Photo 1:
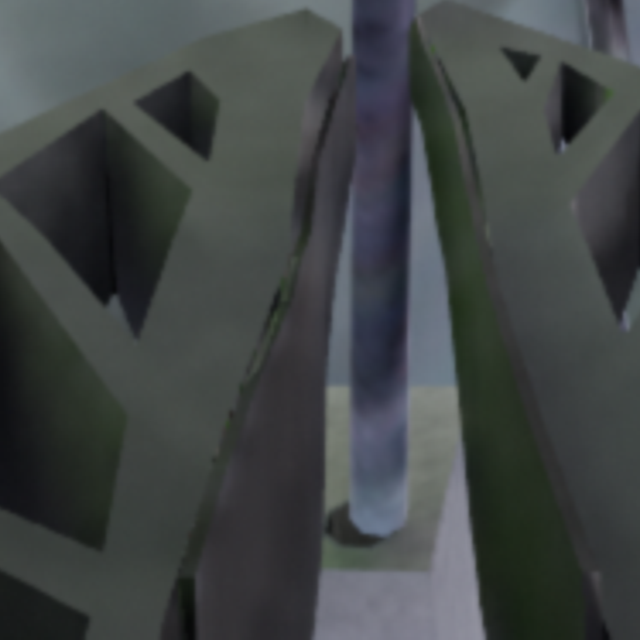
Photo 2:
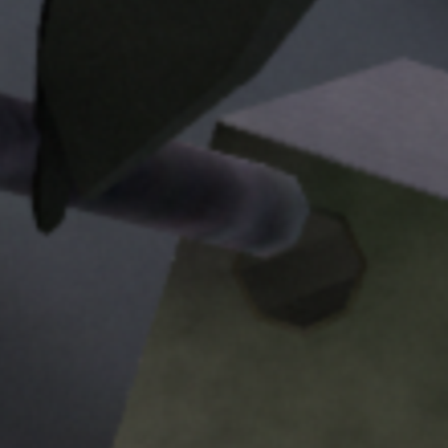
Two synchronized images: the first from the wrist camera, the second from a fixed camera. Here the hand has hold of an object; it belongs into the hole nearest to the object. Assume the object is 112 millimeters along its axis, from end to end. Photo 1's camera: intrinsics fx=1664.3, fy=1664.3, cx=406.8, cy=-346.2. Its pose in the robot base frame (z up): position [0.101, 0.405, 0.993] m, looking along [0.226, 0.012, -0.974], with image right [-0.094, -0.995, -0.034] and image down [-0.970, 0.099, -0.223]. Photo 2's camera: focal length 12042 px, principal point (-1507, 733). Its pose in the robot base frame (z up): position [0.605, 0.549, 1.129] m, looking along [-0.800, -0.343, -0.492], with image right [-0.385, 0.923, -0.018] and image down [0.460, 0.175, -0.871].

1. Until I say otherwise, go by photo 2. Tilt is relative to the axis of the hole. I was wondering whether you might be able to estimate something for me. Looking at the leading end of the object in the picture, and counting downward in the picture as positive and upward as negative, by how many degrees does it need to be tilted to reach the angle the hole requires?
-9°
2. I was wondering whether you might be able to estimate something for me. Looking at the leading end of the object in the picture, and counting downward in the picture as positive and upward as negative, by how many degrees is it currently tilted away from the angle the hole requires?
+9°
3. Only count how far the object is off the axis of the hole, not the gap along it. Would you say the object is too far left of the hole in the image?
Yes
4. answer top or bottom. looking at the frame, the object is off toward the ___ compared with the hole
top
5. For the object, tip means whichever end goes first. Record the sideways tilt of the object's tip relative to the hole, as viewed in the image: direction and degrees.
Right, 5°
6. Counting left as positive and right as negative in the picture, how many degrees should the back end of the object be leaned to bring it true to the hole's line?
-5°
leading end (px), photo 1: (378, 513)
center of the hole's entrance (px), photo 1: (362, 522)
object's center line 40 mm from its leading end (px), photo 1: (383, 72)
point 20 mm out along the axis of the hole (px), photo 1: (337, 295)
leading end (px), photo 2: (264, 211)
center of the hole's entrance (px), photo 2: (299, 267)
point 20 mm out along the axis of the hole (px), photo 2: (207, 302)
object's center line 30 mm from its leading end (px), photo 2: (72, 160)
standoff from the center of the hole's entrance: 3 mm
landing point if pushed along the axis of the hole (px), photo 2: (276, 207)
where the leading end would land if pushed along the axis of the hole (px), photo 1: (382, 543)
